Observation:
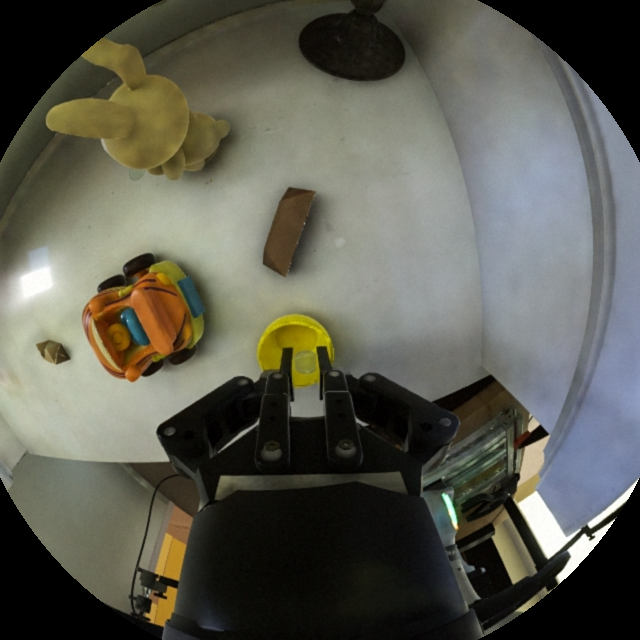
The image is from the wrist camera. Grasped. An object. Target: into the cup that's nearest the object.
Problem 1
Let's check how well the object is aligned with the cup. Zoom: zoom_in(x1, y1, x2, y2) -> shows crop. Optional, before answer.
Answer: zoom_in(210, 260, 360, 410)
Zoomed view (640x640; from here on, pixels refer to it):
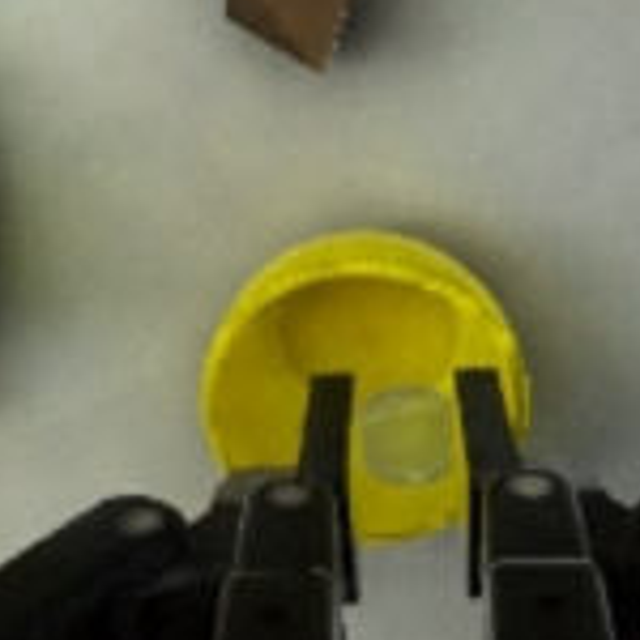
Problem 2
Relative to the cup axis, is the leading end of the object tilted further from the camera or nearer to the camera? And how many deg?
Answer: 5° nearer
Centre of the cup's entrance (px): (364, 415)
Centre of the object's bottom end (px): (409, 428)
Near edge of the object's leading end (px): (410, 381)
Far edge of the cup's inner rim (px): (364, 537)
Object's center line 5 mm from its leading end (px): (409, 445)
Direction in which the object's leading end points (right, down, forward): [-0.07, -0.44, 0.89]
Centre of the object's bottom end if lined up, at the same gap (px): (363, 426)
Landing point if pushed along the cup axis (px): (408, 417)
